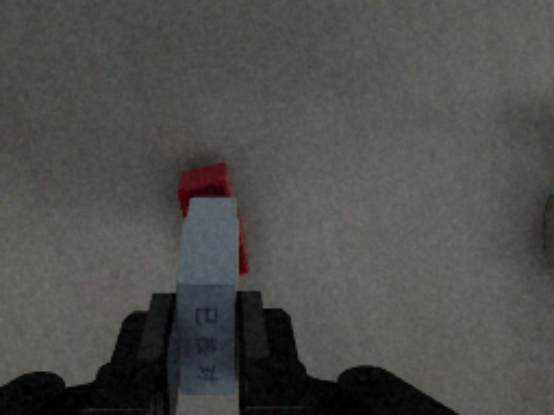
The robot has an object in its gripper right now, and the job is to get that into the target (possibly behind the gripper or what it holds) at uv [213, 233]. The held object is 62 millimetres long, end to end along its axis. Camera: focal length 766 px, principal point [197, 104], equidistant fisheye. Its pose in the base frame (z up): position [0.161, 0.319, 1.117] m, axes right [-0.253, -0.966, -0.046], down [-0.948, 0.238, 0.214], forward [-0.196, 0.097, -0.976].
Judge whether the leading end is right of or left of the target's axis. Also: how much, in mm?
0 mm

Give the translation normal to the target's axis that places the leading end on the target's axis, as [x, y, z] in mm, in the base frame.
[-3.0, 1.4, 0.0]

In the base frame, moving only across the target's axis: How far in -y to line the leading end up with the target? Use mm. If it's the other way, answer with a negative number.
-1

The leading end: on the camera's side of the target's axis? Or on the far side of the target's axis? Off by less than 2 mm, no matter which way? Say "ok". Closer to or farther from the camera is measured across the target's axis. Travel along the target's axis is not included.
camera's side

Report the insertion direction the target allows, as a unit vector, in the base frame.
[0.00, 0.00, -1.00]

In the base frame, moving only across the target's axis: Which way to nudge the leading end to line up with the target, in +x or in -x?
-x

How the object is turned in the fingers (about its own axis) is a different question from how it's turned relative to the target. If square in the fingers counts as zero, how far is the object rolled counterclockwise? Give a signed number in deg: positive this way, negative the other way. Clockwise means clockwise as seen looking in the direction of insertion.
-1

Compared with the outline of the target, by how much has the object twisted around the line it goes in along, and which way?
Clockwise, 13°.

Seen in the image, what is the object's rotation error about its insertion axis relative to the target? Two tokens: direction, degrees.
clockwise 13

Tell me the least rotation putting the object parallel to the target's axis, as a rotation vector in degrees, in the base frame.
[0, 0, 0]
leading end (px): [214, 246]
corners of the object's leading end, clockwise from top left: [190, 197], [236, 196], [237, 293], [192, 293]
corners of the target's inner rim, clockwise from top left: [179, 192], [223, 182], [247, 272], [204, 281]
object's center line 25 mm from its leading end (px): [211, 279]
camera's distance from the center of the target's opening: 27.2 cm
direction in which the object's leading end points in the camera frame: [0.05, -0.22, 0.98]
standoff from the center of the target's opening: 20 mm
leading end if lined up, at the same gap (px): [212, 255]
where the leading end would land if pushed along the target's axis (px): [215, 224]
